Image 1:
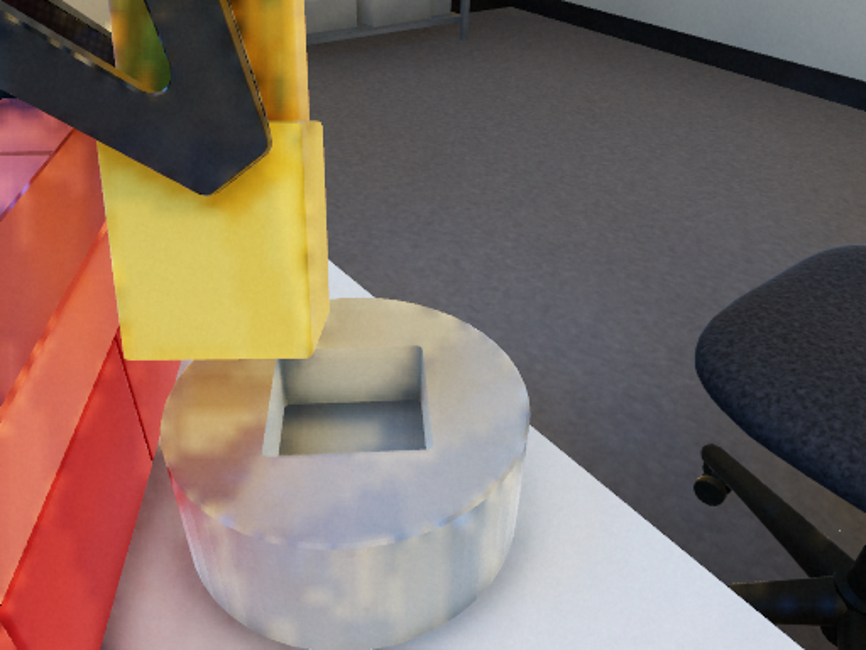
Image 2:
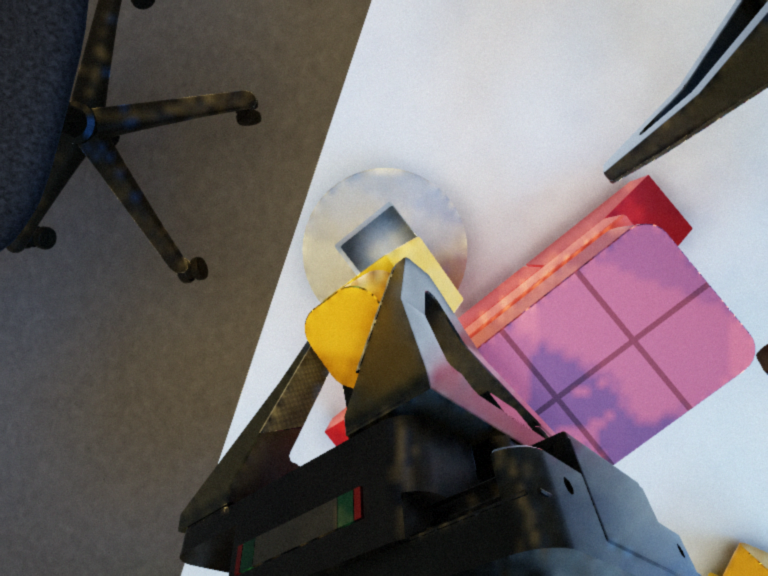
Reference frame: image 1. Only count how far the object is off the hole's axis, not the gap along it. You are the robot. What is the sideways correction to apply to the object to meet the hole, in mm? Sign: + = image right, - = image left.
+20 mm
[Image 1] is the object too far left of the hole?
yes
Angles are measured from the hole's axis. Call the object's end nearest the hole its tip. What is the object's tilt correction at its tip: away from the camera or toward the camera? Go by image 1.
The tip needs 19.5° away from the camera.
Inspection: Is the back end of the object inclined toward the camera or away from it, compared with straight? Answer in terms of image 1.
The back end is inclined 19.5° away from the camera.
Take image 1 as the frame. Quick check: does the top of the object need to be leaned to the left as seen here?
Yes.
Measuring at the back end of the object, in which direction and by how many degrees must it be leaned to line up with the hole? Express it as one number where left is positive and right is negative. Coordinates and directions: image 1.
+3.1°
